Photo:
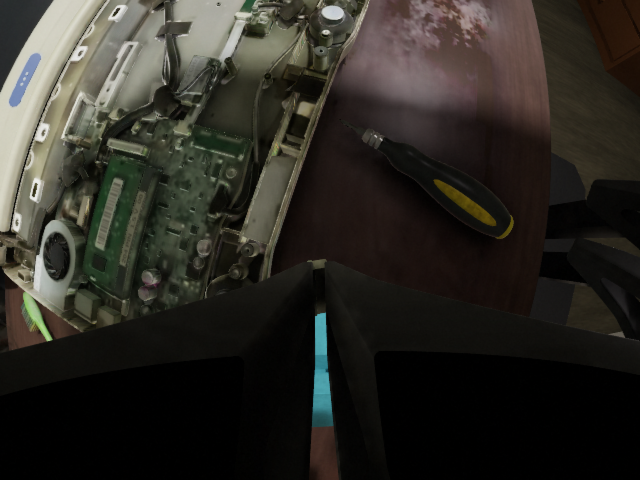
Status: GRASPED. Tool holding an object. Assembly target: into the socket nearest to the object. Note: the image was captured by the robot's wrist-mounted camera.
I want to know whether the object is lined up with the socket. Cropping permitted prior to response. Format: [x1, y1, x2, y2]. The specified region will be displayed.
[220, 210, 430, 420]
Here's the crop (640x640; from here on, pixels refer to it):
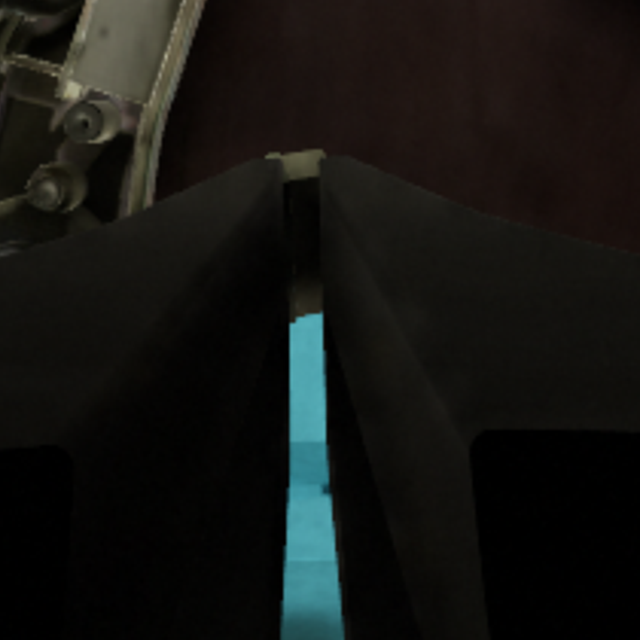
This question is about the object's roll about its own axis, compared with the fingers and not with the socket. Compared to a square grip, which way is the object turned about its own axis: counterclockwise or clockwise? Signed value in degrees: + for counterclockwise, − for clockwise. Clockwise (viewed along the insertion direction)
12
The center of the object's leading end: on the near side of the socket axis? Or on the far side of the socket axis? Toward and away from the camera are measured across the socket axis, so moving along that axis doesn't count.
Near side
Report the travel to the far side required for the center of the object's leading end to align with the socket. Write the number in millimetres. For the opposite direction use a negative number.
2
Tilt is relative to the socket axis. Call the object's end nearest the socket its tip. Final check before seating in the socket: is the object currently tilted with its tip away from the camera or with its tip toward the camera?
It is tilted with its tip 2° away from the camera.
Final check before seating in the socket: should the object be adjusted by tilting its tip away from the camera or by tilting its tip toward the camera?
It should be adjusted by tilting its tip 2° toward the camera.
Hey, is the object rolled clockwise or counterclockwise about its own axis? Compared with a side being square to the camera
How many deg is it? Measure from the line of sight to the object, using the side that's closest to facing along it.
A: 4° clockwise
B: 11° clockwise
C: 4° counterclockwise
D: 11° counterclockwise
D
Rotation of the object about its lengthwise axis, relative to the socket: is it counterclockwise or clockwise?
Counterclockwise
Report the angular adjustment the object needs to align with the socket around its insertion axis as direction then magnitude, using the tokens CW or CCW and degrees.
CW 11
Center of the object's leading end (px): (304, 305)
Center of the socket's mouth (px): (315, 469)
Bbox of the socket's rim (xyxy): [274, 439, 356, 500]
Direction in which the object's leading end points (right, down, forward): [0.02, 0.83, 0.56]
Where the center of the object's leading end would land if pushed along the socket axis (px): (315, 479)
